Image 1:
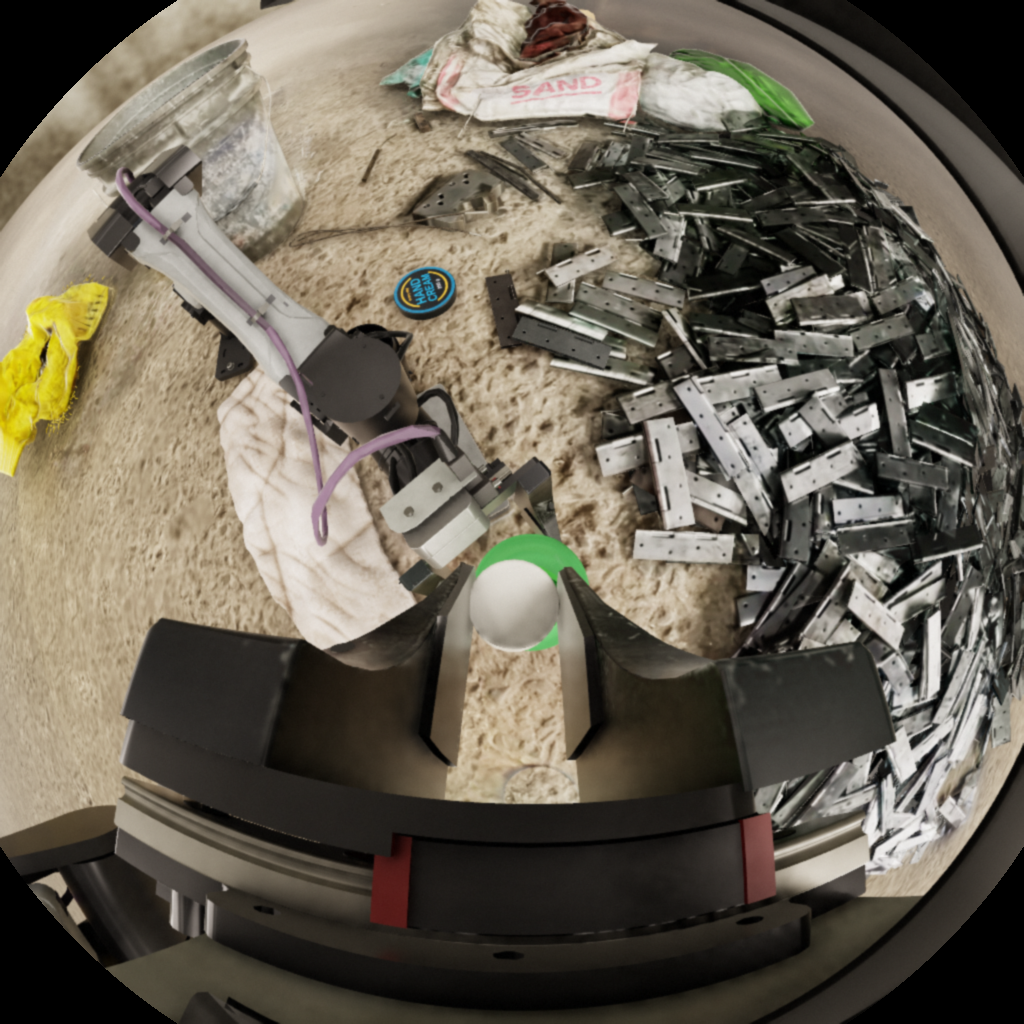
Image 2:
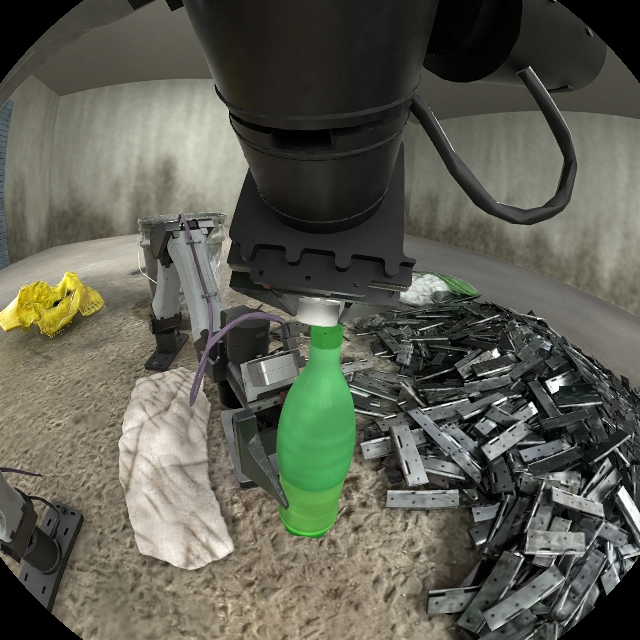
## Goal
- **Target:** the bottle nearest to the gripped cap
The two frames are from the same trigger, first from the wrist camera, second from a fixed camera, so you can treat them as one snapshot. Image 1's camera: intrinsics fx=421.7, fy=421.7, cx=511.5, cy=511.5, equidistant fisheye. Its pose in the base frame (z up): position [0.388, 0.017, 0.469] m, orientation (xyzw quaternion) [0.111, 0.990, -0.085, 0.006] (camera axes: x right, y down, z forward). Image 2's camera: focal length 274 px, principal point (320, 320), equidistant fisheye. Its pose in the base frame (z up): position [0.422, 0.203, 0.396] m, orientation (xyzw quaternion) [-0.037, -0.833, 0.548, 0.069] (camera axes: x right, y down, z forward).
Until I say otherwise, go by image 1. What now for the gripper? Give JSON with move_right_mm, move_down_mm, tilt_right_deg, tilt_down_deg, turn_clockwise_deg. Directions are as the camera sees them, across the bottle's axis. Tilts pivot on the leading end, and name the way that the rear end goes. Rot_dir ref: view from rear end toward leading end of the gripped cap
{"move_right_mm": 8.1, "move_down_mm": -4.0, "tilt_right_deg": -3, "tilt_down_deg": 13, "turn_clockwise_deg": 0}
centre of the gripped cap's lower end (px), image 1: (513, 610)
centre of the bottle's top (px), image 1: (535, 598)
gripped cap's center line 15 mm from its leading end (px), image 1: (514, 603)
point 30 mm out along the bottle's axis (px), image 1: (537, 602)
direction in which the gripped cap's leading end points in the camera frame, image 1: [-0.02, 0.39, 0.92]
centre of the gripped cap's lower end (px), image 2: (316, 322)
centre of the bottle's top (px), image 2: (327, 327)
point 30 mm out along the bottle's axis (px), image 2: (330, 288)
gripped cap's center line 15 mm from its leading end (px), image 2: (319, 301)
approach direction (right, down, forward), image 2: [-0.07, 0.92, 0.39]
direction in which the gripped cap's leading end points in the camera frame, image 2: [-0.14, 0.98, 0.17]
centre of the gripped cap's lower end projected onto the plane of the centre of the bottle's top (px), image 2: (315, 328)
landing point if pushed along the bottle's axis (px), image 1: (513, 609)
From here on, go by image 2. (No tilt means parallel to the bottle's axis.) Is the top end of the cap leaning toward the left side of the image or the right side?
Right side
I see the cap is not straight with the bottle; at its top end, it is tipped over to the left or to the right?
It is tipped to the right.
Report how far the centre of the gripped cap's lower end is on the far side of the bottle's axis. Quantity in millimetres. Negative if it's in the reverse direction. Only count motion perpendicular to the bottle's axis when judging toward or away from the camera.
-3.7
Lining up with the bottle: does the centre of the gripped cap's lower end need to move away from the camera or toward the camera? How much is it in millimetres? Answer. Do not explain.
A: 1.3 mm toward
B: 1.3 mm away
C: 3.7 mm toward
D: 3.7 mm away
D
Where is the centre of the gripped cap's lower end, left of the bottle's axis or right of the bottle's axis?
left
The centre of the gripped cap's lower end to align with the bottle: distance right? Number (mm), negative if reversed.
8.3
